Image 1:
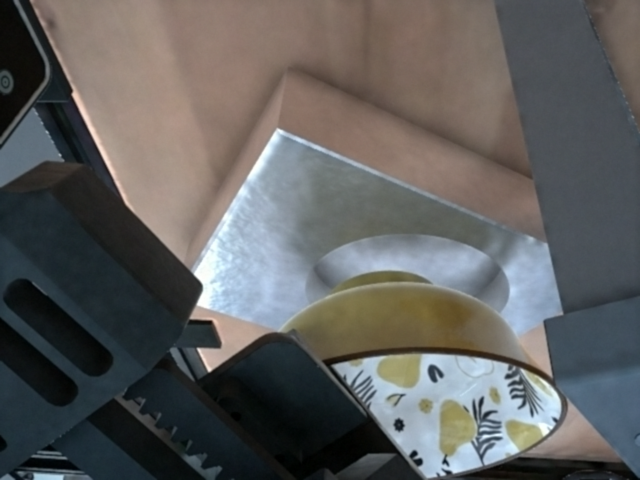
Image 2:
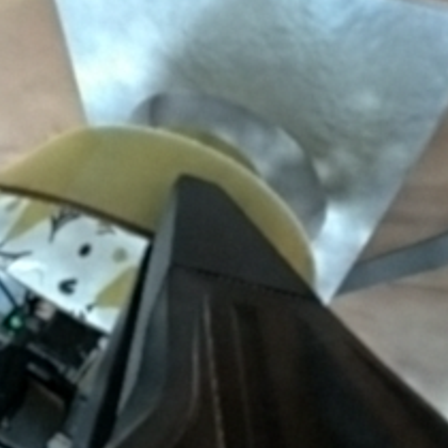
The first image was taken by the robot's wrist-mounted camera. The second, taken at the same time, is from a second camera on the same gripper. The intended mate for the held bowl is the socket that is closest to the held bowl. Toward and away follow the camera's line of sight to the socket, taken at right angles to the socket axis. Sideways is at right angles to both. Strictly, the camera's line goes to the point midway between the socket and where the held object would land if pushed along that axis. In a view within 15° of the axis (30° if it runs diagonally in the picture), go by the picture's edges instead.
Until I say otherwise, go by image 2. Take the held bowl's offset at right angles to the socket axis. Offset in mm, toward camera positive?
6.3 mm

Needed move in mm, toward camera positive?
-6.3 mm

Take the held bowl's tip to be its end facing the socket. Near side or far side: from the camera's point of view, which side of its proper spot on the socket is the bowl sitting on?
Near side

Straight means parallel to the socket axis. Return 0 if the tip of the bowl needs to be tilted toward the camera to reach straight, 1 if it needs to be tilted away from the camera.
1

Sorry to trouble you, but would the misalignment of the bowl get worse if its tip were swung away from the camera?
No

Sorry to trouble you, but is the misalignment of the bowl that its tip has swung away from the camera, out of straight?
No

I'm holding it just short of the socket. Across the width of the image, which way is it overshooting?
To the left.

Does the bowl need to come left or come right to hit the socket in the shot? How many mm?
Right, 7.7 mm

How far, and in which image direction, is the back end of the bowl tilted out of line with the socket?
6° to the right

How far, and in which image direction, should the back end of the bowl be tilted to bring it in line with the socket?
6° to the left
